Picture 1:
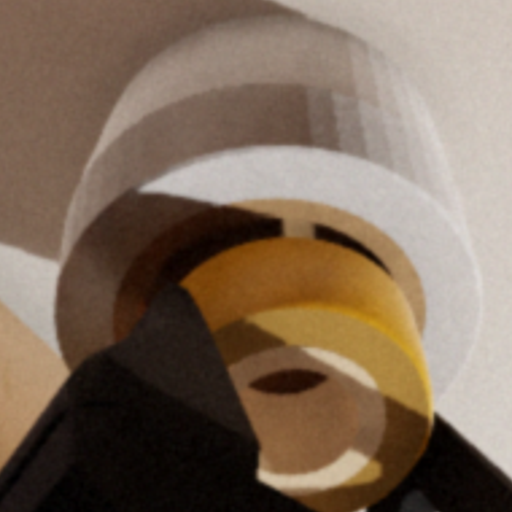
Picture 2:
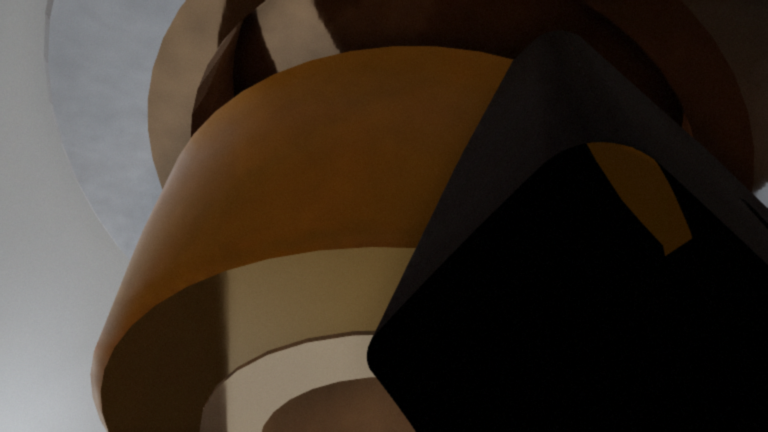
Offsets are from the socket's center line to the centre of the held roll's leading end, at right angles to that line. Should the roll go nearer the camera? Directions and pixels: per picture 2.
Yes

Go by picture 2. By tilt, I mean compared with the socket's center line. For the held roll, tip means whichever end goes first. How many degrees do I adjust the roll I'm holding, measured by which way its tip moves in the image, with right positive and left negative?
7°
